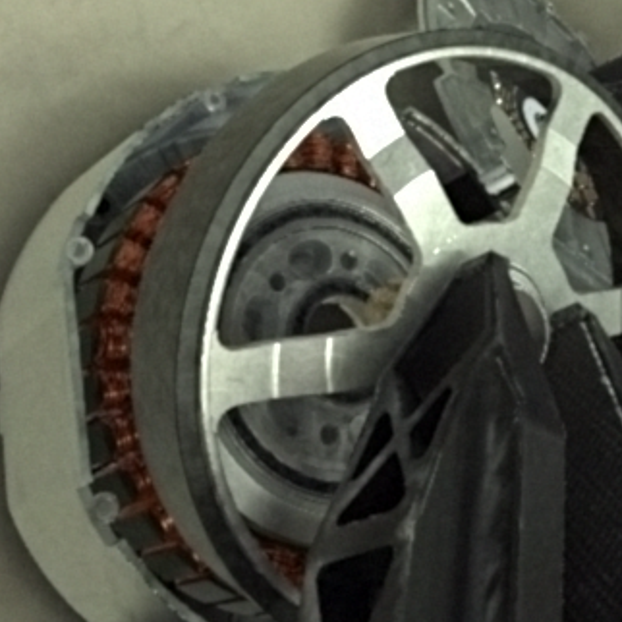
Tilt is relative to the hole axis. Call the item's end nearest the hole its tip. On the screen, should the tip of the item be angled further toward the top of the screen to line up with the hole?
No

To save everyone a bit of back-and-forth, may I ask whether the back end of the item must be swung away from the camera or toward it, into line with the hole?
Away

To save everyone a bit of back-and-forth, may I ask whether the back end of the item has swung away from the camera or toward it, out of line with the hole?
Toward

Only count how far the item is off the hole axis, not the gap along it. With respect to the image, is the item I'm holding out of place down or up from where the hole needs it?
up

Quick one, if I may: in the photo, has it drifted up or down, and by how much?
Up, 2.7 mm

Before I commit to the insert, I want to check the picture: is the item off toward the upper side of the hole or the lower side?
It's off toward the upper side in the picture.
